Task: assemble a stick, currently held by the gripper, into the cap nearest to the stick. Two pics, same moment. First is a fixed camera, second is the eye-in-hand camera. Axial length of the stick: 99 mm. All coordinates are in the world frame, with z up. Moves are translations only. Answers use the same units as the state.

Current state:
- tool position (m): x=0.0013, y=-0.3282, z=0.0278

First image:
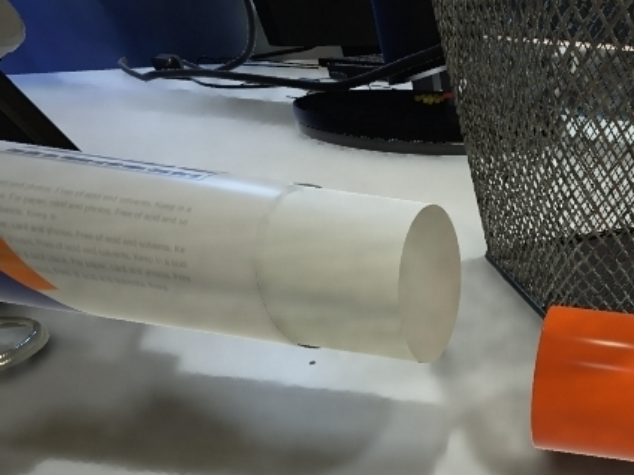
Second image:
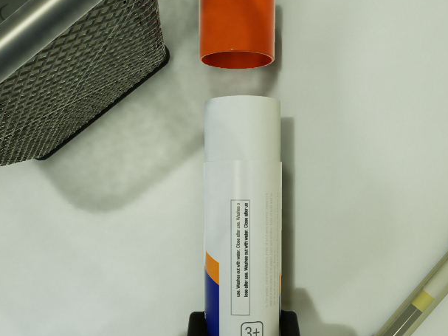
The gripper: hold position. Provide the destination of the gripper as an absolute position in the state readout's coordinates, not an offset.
x=0.0013, y=-0.3282, z=0.0278
